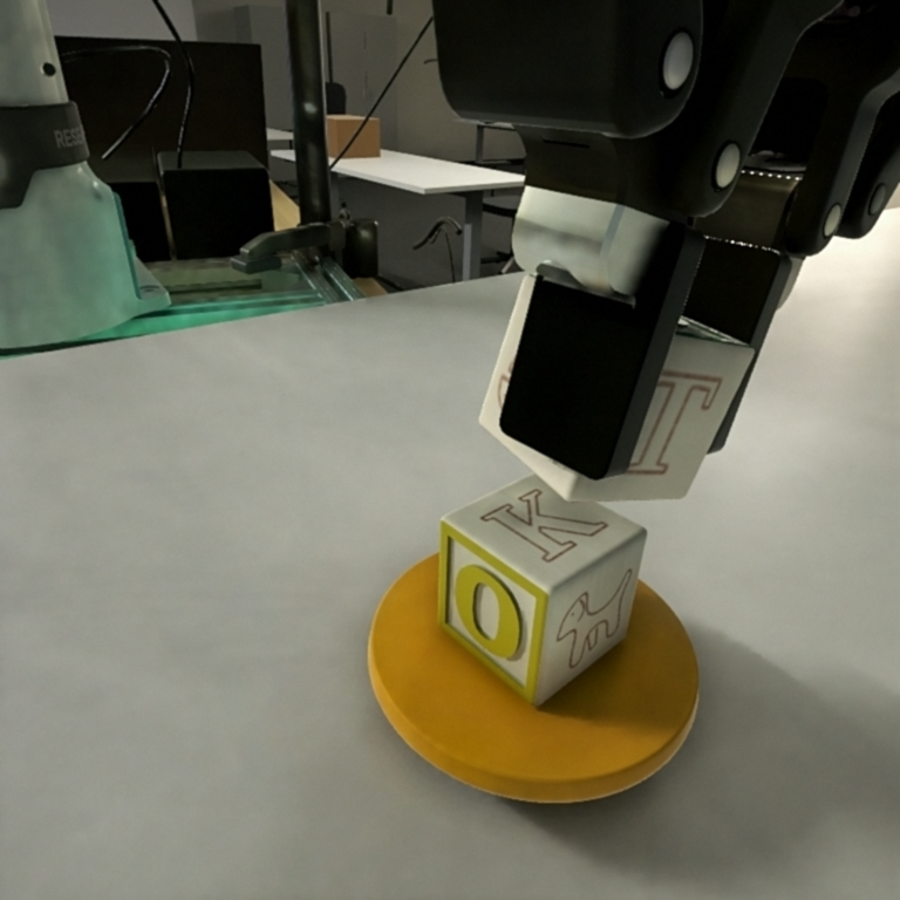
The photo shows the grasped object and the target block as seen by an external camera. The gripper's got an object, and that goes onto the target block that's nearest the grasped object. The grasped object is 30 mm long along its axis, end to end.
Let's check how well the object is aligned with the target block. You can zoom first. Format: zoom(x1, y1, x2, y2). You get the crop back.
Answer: zoom(400, 310, 810, 720)
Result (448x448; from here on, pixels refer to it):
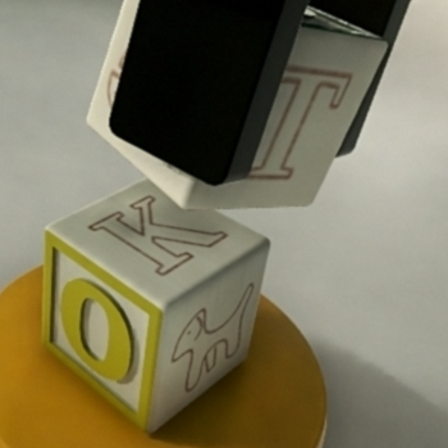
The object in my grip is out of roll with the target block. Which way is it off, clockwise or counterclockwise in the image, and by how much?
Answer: Clockwise, by 13°.
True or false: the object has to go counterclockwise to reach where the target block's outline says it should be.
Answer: True.
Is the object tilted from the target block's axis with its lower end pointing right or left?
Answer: left
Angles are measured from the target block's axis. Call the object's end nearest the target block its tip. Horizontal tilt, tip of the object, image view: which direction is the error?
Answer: Left
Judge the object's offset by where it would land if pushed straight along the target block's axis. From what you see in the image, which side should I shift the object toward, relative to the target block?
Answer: The left
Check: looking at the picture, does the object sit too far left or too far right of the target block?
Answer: Too far right
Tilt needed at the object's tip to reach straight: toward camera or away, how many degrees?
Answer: Away, 8°
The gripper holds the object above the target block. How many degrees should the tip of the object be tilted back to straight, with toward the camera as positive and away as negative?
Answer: -8°
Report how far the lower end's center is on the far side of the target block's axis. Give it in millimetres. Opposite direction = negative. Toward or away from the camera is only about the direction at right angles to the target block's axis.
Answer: 2
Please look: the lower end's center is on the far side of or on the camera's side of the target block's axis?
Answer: far side
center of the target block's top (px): (157, 231)
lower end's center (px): (195, 165)
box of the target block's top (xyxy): [41, 171, 275, 310]
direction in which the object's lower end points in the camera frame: [-0.27, 0.88, 0.39]
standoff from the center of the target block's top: 14 mm
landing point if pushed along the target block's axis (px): (185, 229)
